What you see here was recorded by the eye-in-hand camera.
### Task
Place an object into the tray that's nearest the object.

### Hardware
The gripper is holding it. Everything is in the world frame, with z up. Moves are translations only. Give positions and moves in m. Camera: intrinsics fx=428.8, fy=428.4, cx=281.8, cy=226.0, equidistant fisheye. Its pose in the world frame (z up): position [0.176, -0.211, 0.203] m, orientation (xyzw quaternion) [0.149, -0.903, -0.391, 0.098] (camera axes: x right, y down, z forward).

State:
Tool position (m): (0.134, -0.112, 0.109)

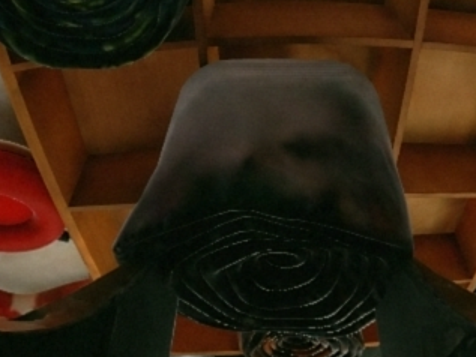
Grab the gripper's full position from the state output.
(0.134, -0.112, 0.109)
